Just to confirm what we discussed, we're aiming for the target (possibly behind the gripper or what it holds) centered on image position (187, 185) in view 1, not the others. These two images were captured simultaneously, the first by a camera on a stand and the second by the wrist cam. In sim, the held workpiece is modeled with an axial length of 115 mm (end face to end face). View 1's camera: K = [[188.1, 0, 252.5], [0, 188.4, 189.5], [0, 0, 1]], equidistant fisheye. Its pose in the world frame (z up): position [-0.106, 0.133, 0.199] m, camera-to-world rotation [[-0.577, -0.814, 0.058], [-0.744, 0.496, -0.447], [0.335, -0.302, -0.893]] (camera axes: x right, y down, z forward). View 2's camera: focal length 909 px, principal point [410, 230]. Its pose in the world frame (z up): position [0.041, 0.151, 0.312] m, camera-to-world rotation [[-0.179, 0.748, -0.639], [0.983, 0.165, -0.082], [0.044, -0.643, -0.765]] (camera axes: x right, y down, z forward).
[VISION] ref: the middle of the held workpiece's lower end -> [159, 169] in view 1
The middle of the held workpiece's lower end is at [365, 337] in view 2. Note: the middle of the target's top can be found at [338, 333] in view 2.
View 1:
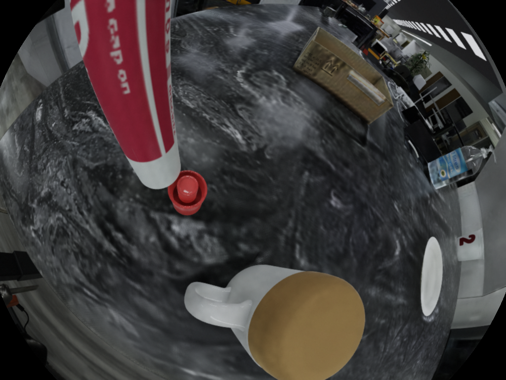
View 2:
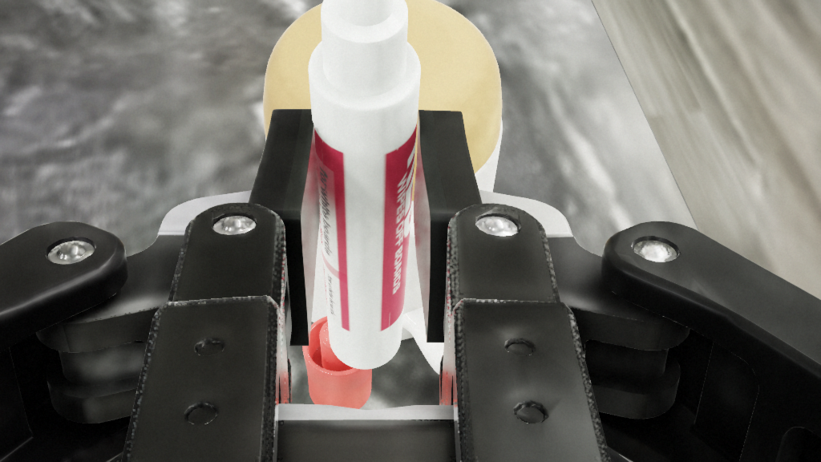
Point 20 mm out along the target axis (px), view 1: [188, 165]
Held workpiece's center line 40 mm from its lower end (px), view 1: [132, 78]
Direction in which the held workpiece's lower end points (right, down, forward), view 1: [-0.24, 0.39, 0.89]
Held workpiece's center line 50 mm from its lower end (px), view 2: [365, 220]
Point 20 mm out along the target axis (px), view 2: [337, 285]
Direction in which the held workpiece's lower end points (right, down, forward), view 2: [-0.04, 0.54, 0.84]
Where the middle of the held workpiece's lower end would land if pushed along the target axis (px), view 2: [365, 364]
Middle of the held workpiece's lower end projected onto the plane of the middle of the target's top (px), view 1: [162, 180]
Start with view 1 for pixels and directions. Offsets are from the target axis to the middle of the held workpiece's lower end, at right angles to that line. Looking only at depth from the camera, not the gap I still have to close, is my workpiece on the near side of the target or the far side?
It's on the far side.
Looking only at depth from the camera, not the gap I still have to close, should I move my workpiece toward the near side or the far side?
Toward the near side.
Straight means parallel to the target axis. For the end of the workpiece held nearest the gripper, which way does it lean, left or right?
left
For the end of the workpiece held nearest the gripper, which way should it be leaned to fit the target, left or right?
right
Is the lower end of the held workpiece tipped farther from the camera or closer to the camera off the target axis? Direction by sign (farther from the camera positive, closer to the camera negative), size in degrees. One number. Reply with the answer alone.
-6
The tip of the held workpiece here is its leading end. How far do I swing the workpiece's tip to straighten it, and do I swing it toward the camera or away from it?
6°, away from the camera
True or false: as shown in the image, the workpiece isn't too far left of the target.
False
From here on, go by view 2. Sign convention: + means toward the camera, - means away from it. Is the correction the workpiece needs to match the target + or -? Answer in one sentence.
The correction is -.
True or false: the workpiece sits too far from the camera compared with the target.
False
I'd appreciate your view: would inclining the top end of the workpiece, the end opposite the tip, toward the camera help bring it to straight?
No
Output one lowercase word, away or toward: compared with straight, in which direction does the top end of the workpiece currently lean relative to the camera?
toward
